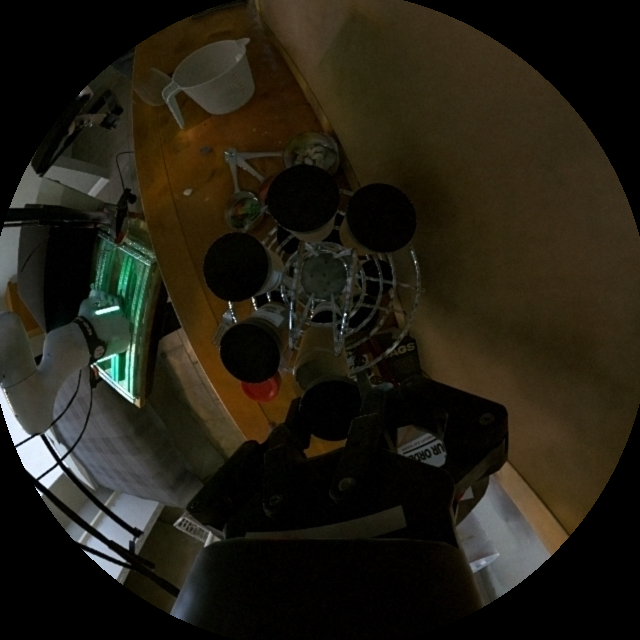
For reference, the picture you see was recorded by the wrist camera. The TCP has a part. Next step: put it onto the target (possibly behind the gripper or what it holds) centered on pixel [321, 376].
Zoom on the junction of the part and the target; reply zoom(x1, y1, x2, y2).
zoom(250, 310, 400, 460)
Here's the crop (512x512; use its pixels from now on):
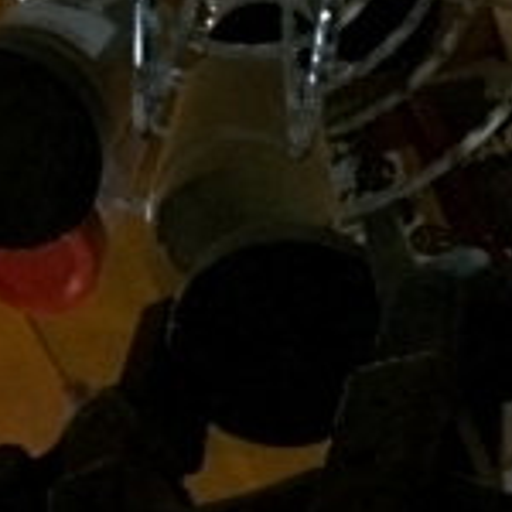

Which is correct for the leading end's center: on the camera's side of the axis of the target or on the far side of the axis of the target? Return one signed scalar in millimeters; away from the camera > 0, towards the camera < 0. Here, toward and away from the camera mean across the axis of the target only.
11

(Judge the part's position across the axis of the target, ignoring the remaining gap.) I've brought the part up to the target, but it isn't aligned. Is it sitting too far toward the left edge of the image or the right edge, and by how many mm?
The right edge, 9 mm

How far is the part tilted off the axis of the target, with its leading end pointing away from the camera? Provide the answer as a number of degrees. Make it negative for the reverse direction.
10

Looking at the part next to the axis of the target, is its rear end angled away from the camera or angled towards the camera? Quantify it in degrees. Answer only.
Towards, 10 degrees
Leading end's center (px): (287, 324)
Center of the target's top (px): (242, 225)
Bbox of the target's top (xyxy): [158, 148, 327, 295]
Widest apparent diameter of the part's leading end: 224 px
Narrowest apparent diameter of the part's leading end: 197 px
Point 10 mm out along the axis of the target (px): (241, 248)
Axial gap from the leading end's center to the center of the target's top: 22 mm
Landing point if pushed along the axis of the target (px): (284, 266)
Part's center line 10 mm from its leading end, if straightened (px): (288, 355)
